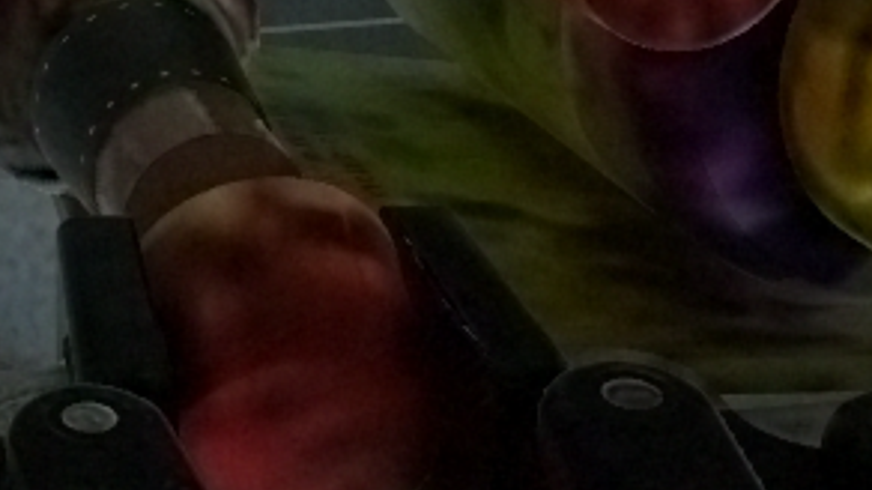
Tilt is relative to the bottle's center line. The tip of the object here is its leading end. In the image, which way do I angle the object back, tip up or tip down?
Tip down

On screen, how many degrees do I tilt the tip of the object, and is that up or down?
20°, down

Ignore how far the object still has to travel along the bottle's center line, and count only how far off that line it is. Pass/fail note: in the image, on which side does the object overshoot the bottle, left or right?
Left

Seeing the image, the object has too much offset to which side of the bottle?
The left

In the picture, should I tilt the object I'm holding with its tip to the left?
Yes

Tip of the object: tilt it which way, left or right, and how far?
3° to the left

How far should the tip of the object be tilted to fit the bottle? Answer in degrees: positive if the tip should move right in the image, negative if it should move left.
-3°

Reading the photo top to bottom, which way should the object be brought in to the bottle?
Toward the bottom
